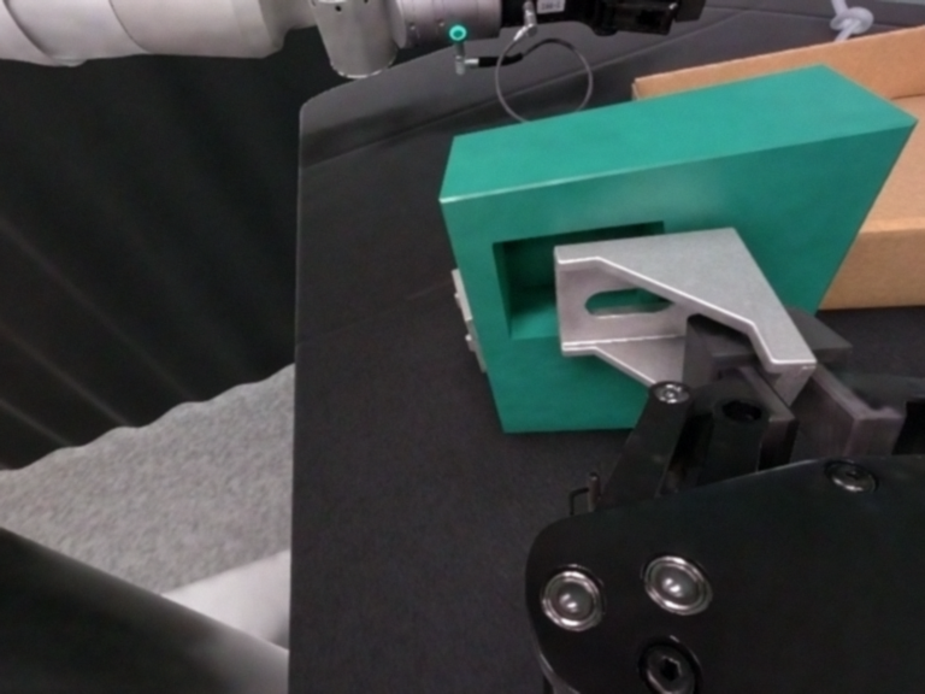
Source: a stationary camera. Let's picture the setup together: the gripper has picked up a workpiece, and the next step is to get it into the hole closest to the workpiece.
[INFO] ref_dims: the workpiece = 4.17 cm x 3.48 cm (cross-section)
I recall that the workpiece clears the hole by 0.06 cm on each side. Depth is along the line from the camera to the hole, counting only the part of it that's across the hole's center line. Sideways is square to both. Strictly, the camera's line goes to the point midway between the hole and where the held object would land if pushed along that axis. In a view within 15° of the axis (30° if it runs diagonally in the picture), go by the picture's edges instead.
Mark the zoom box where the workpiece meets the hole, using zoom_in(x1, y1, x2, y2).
zoom_in(320, 10, 890, 580)
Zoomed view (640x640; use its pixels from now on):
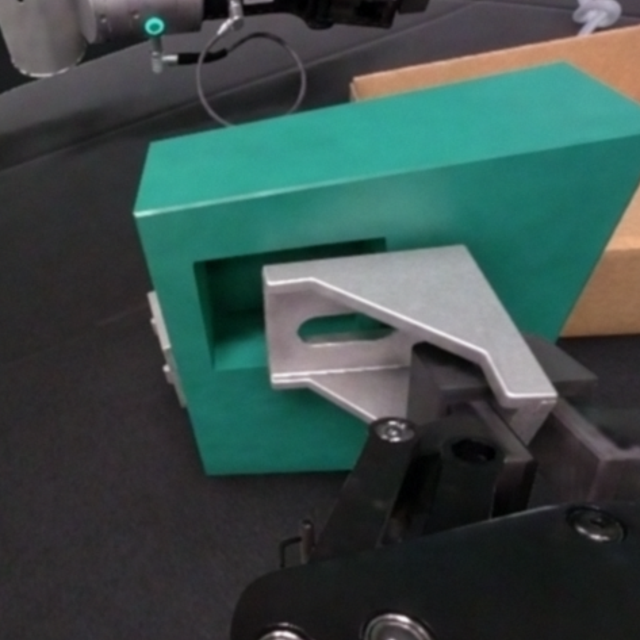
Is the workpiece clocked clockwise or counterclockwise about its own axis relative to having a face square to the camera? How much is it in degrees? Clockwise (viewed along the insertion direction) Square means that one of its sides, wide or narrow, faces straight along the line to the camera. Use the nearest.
16 degrees clockwise
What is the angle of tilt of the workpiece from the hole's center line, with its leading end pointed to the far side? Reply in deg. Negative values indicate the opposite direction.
-1
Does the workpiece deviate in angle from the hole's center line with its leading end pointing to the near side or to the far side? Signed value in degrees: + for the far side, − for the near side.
-1
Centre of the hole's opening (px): [291, 312]
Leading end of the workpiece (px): [353, 309]
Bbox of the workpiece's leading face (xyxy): [274, 287, 440, 329]
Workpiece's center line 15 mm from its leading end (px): [366, 356]
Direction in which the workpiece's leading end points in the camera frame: [0.08, -0.76, 0.65]
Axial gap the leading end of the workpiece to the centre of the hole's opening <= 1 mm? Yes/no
Yes
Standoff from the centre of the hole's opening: 1 mm
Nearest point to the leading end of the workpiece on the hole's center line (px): [291, 314]
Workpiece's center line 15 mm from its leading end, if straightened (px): [366, 354]
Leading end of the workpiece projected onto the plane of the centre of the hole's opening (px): [352, 307]
